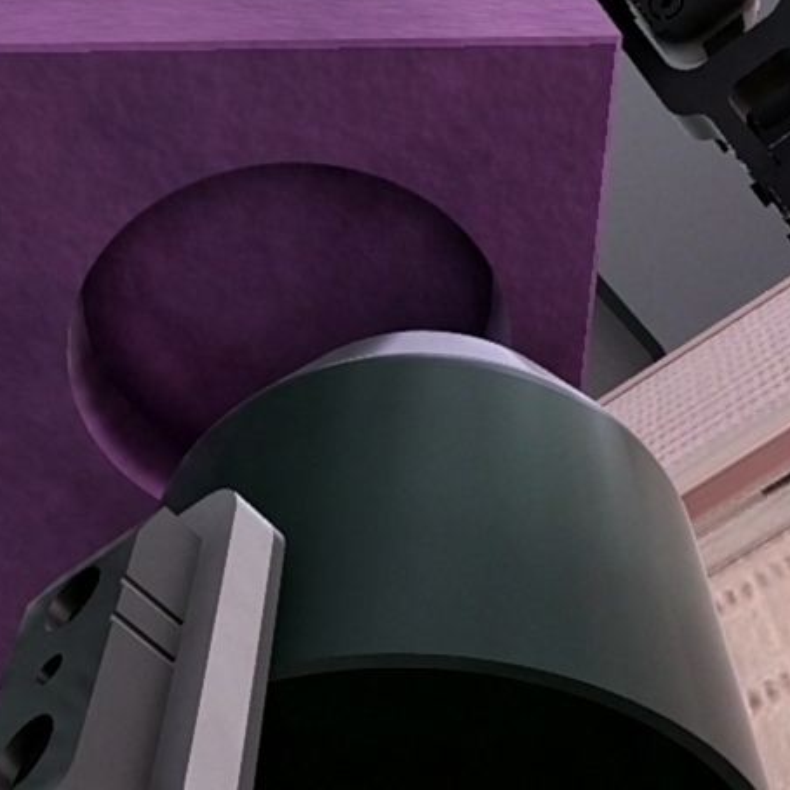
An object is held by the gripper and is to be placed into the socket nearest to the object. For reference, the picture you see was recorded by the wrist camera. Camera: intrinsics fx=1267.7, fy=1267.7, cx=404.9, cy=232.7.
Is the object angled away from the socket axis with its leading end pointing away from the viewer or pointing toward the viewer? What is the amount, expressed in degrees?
Toward, 1.1°
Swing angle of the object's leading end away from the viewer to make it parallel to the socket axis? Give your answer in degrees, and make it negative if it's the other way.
1.1
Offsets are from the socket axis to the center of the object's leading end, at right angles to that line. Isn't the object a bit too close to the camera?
No
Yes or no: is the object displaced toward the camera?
No
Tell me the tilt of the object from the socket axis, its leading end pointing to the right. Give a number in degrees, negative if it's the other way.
7.5
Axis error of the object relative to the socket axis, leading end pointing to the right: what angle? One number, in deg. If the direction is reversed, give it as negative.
7.5
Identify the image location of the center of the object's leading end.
x=424, y=468
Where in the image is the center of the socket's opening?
x=292, y=361
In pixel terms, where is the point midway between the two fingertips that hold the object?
x=440, y=755
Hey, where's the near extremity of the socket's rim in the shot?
x=266, y=163
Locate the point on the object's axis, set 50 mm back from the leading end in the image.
x=416, y=759
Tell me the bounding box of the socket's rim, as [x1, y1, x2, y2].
[68, 162, 510, 530]
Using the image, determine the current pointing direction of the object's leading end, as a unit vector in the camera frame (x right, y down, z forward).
[0.03, -0.50, 0.87]
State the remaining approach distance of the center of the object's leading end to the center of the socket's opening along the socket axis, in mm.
18.3 mm
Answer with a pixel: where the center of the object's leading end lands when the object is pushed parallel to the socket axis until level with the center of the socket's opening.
x=411, y=396
